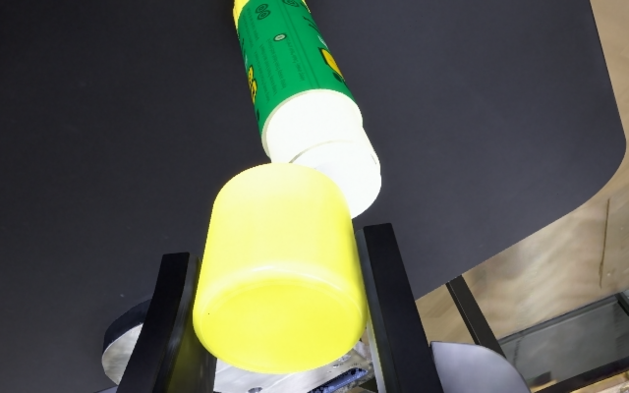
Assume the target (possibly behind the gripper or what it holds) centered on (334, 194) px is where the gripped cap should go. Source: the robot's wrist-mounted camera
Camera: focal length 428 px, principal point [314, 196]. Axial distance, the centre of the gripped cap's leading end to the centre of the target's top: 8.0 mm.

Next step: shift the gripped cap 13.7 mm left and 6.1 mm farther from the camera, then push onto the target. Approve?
No. That move goes the wrong way. Tilt the gripped cap's back end 7.6° right and 10.3° farther from the camera, pivoting on its leading end. Shift the gripped cap 13.7 mm right and 6.1 mm farther from the camera. Then push it straight on.
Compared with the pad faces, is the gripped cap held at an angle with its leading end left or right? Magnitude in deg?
Right, 0.6°
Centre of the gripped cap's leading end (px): [281, 219]
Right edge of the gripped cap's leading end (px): [348, 205]
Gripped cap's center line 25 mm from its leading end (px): [281, 310]
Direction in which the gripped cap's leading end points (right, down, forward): [-0.06, -0.61, 0.79]
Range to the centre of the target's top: 10.7 cm
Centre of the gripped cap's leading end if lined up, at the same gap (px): [343, 218]
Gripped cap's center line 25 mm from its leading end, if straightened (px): [304, 318]
